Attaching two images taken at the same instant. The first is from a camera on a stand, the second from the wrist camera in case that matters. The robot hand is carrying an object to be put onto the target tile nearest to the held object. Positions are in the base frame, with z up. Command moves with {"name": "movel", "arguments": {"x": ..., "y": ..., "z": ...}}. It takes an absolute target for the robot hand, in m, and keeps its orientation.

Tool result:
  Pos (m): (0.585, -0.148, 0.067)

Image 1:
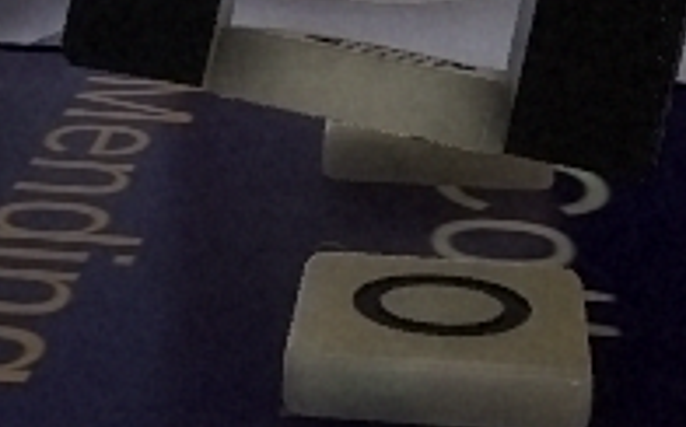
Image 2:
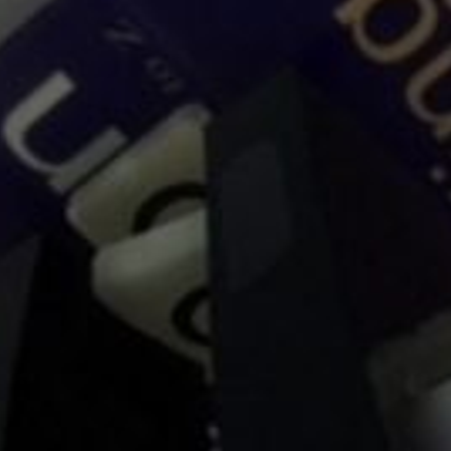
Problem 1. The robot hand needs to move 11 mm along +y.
{"name": "movel", "arguments": {"x": 0.585, "y": -0.137, "z": 0.067}}
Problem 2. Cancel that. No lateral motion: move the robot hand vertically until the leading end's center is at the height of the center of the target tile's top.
{"name": "movel", "arguments": {"x": 0.585, "y": -0.148, "z": 0.055}}
